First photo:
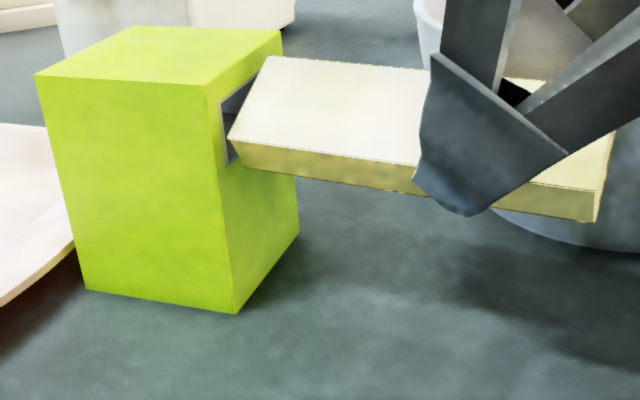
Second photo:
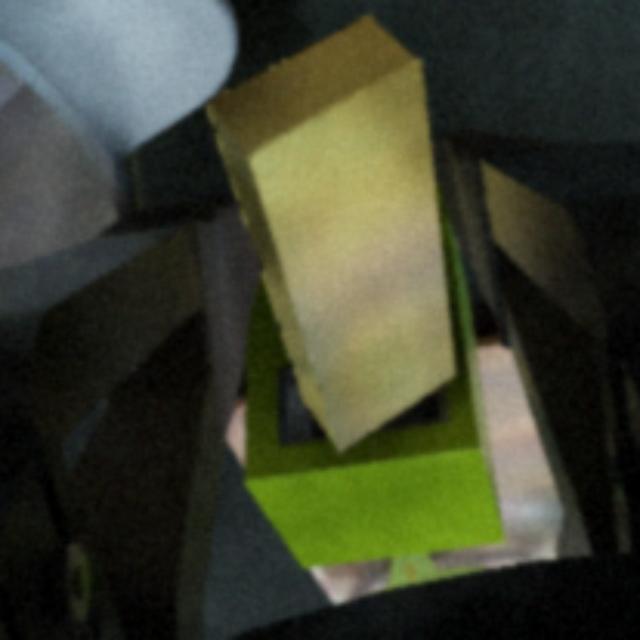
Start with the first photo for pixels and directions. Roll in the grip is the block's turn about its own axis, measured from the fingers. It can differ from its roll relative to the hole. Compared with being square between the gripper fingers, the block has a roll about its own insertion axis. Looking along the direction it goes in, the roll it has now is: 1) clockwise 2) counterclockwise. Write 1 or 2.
2
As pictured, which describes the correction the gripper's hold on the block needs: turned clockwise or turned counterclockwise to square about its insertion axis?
It needs to be turned clockwise.
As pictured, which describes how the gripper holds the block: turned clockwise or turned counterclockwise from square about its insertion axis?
It's held turned counterclockwise from square.
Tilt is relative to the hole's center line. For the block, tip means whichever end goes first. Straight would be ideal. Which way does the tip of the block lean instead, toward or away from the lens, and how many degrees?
Away from the lens, 3.7°
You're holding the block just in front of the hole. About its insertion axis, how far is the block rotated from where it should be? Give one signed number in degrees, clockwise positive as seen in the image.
-30.1°
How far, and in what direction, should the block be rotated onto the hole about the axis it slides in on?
30.1 degrees clockwise
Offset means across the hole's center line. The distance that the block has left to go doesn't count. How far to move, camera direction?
5 mm away from the camera.
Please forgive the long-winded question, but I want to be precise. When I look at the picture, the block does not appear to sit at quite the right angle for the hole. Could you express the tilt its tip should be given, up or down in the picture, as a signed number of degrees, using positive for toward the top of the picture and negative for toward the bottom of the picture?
-2.7°
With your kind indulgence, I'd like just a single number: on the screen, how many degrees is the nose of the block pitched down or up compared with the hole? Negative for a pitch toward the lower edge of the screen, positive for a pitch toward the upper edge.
+2.7°
